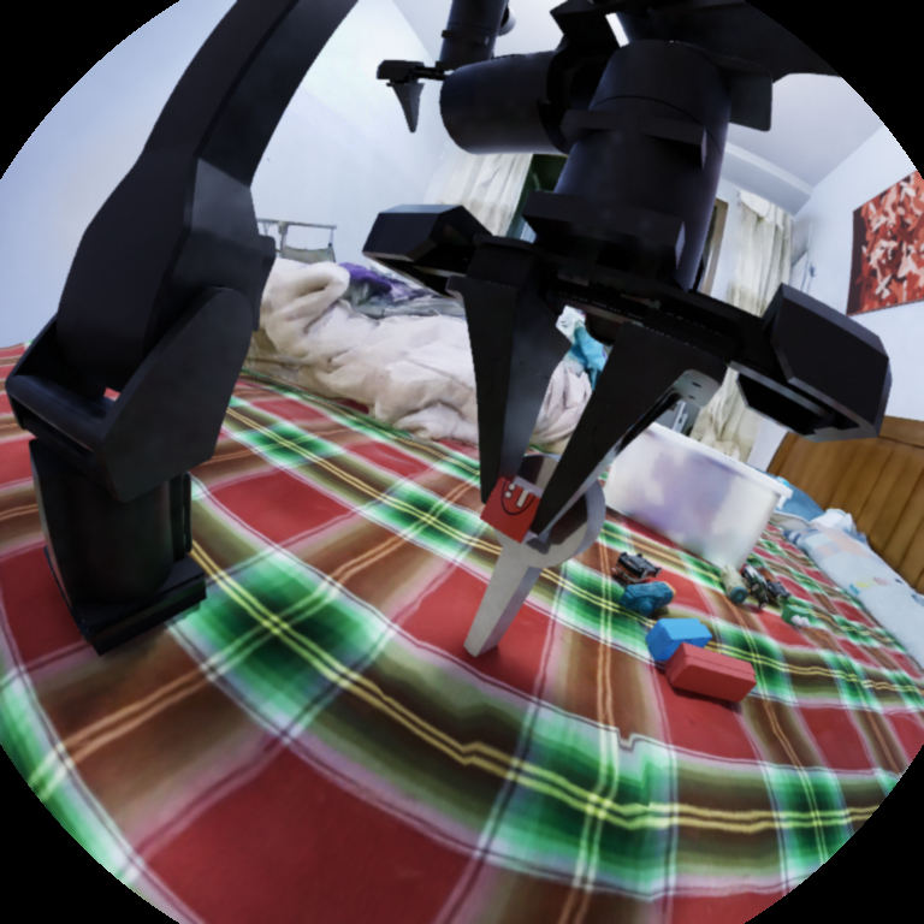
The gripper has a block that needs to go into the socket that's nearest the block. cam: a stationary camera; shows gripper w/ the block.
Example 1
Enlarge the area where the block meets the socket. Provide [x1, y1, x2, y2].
[460, 440, 590, 570]
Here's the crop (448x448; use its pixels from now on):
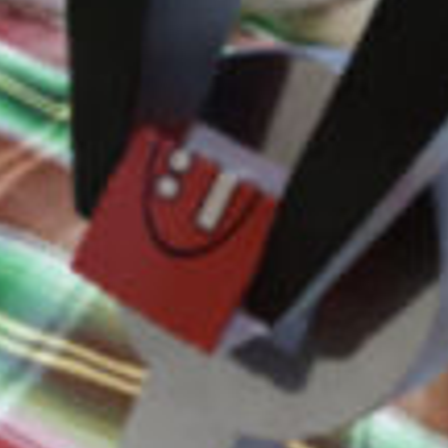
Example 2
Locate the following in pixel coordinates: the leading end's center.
(233, 227)
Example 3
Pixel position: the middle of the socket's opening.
(259, 248)
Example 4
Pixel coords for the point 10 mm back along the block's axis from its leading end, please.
(200, 234)
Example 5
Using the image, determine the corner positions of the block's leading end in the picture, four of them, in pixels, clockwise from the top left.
(200, 121), (336, 197), (265, 334), (135, 255)
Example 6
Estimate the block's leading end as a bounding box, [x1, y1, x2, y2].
[135, 121, 336, 334]
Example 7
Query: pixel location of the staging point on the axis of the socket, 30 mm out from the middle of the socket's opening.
(96, 287)
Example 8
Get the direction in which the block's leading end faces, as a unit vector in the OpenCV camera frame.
[0.50, 0.04, 0.87]
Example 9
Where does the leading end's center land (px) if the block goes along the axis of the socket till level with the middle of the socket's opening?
(255, 222)
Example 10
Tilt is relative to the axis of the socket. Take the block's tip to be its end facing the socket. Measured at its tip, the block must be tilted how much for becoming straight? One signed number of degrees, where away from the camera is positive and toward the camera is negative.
-12.2°
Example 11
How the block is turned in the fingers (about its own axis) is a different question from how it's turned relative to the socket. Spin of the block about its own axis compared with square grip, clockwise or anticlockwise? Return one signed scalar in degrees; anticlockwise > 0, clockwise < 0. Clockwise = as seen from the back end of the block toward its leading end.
-0.6
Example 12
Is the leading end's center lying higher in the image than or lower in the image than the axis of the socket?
Higher
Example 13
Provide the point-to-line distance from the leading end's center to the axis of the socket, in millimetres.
3
